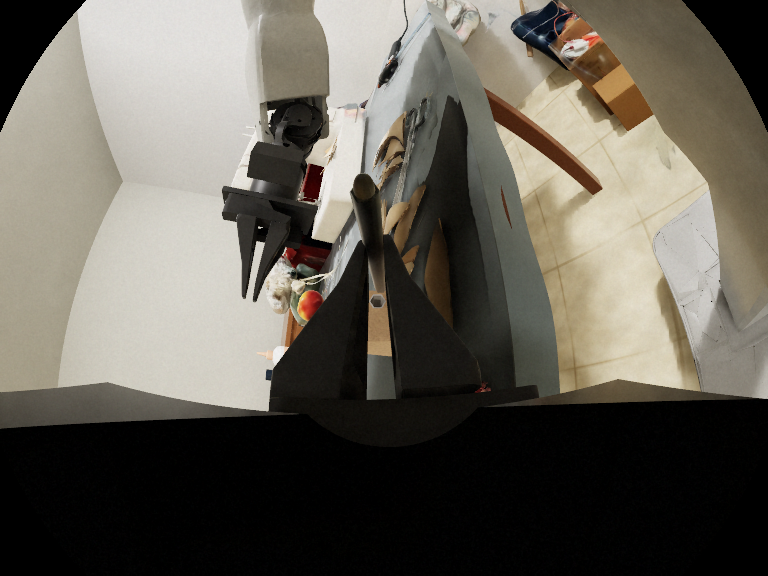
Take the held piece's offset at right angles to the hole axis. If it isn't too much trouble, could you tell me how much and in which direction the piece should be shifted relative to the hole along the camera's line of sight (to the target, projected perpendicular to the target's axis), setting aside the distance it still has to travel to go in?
3.5 mm away from the camera
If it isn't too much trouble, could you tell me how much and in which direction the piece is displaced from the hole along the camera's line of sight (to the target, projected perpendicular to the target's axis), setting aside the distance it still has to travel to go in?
3.5 mm toward the camera
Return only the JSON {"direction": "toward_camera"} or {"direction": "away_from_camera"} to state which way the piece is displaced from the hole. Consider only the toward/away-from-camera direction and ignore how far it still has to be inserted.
{"direction": "toward_camera"}
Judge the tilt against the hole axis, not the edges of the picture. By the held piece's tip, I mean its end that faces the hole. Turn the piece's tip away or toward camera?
toward
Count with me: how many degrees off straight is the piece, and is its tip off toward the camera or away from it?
18 degrees, away from the camera.
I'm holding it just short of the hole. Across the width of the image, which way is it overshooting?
To the right.
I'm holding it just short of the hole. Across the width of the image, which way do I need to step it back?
To the left.
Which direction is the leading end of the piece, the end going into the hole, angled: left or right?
right
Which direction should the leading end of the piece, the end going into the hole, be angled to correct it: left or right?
left
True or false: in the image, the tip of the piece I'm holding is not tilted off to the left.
True
